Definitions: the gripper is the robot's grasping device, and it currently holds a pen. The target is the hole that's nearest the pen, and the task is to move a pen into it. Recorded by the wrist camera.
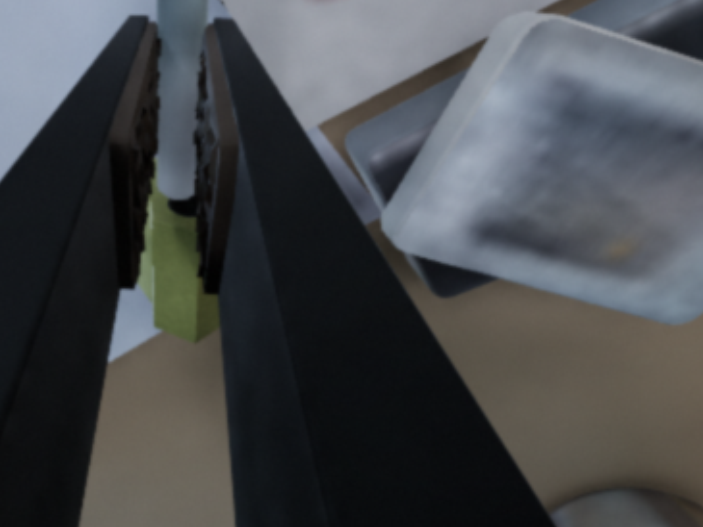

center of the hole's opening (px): [191, 203]
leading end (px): [178, 192]
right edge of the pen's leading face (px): [197, 193]
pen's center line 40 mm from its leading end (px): [182, 22]
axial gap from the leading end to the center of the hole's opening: 2.8 mm
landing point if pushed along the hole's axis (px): [178, 202]
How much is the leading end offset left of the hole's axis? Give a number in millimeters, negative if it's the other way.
3.3
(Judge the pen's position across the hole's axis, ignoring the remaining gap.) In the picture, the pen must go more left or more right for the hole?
More right
